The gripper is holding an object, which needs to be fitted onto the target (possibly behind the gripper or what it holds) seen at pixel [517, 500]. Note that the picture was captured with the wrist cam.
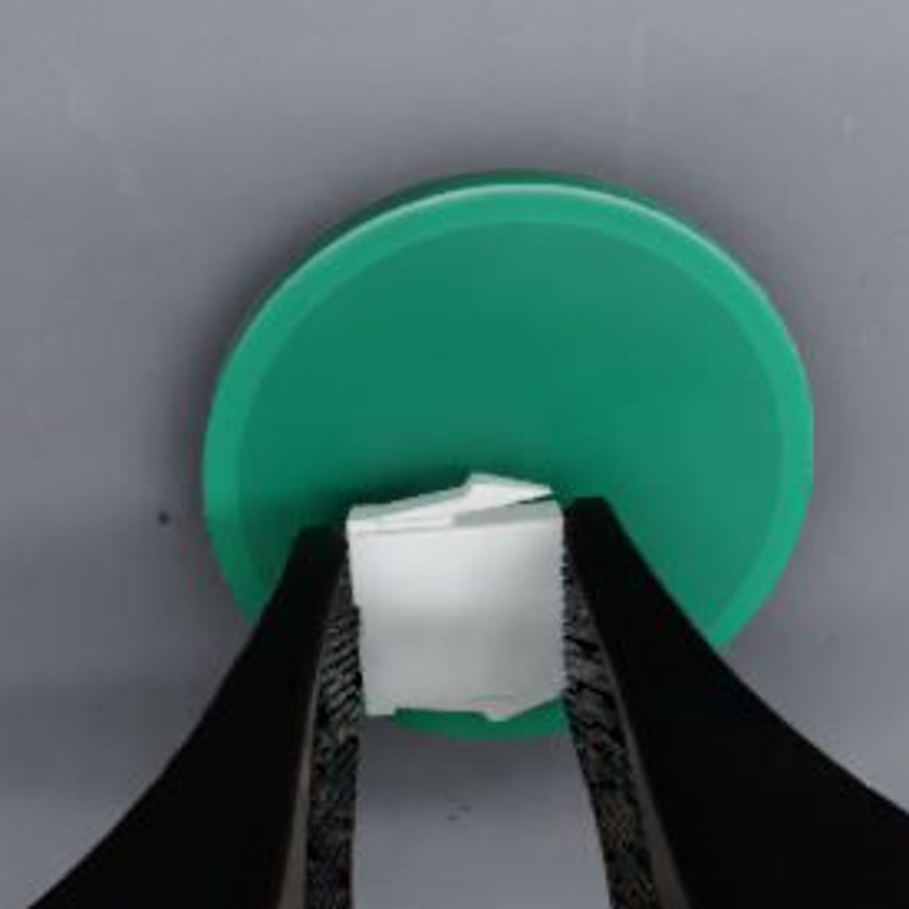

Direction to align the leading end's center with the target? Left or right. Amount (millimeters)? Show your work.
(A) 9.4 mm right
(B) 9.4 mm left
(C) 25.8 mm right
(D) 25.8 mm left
Leading end at (461, 591), target at (517, 500)
Gap along the axis ≈ 10.9 mm
Pushed straight on, it lands at (456, 548)
Its miss has a component of 68.8 px left
Scale that way ≈ 7.29 px/mm
Offset = 68.8 / 7.29 = 9.4 mm
Answer: A

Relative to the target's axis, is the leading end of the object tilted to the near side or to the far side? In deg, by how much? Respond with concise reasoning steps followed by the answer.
Leading end at (461, 591)
10 mm back along its center line: (463, 617)
If it were straight, that would be at (466, 635)
The difference has a component of 16.8 px to the near side
At about 6.78 px/mm, that's 16.8 / 6.78 = 2.5 mm
Its back end leans asin(2.5 / 10) = 14° that way, so its leading end points to the far side
Answer: Far side, 14 degrees

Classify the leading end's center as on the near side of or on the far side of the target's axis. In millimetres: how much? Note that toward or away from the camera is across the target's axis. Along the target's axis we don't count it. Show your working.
Leading end at (461, 591), target at (517, 500)
Gap along the axis ≈ 10.9 mm
Pushed straight on, it lands at (456, 548)
Its miss has a component of 37.1 px to the far side
Scale that way ≈ 6.33 px/mm
Offset = 37.1 / 6.33 = 5.9 mm
Answer: Far side, 5.9 mm

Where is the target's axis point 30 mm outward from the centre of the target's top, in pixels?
(548, 626)

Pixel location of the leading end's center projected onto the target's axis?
(527, 539)

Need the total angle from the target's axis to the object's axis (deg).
14 degrees
